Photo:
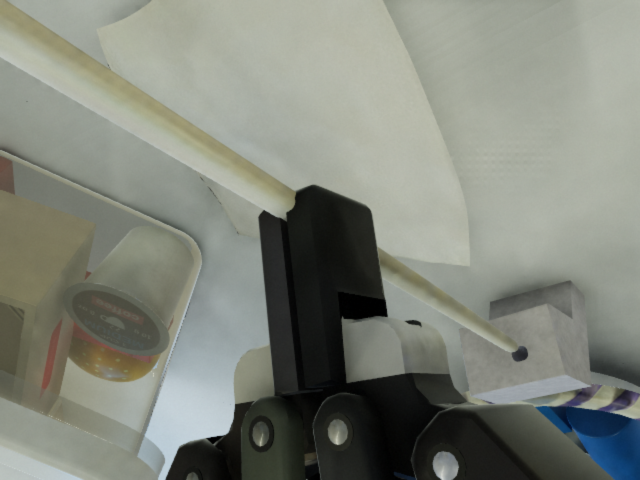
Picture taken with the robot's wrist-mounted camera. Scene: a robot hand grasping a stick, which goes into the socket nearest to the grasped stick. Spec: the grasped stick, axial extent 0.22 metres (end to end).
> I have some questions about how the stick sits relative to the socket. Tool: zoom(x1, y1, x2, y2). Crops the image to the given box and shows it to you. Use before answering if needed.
zoom(480, 300, 580, 400)
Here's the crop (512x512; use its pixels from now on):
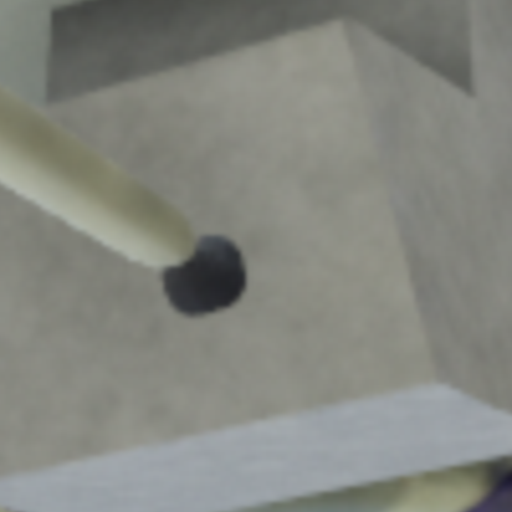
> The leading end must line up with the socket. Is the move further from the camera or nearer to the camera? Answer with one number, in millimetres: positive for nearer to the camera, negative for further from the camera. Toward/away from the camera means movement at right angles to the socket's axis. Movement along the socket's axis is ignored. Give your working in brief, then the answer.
Leading end at [172, 244], socket at [203, 275]
Gap along the axis ≈ 11.9 mm
Pushed straight in, it lands at [246, 278]
Its miss has a component of 40.8 px nearer to the camera
Scale that way ≈ 14.32 px/mm
Offset = 40.8 / 14.32 = 2.8 mm
Final answer: -2.8
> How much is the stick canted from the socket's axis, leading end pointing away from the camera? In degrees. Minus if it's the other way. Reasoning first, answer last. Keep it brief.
Leading end at [172, 244]
10 mm back along its center line: [112, 206]
If it were straight, that would be at [105, 213]
The difference has a component of 2.9 px nearer to the camera
At about 15.04 px/mm, that's 2.9 / 15.04 = 0.2 mm
Its rear end leans asin(0.2 / 10) = 1° that way, so its leading end points further from the camera
Final answer: +1
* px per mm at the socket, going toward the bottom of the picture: 14.5
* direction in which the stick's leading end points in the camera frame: [0.62, 0.37, 0.70]
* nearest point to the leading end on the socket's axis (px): [128, 241]
